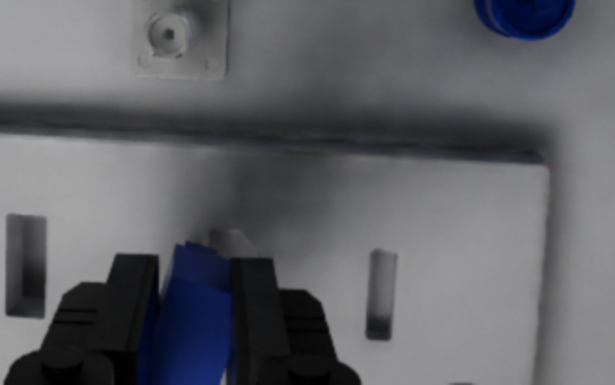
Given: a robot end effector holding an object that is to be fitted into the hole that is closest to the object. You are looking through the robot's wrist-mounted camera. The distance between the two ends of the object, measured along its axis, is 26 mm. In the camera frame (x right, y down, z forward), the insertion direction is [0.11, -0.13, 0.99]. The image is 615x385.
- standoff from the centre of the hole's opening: 2 mm
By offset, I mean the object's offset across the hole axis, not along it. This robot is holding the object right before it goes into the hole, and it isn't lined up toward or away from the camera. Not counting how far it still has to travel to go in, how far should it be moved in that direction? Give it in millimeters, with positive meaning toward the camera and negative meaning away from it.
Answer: +3 mm
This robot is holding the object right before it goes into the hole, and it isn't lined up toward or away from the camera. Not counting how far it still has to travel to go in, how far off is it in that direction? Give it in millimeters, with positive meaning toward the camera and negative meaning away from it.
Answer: -3 mm
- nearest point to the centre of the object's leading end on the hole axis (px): (227, 283)
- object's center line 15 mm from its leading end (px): (191, 321)
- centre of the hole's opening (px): (228, 279)
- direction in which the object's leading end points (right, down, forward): [0.01, -0.14, 0.99]
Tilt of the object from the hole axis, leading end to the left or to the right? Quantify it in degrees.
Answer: left, 6°
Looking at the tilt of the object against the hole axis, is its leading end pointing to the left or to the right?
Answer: left
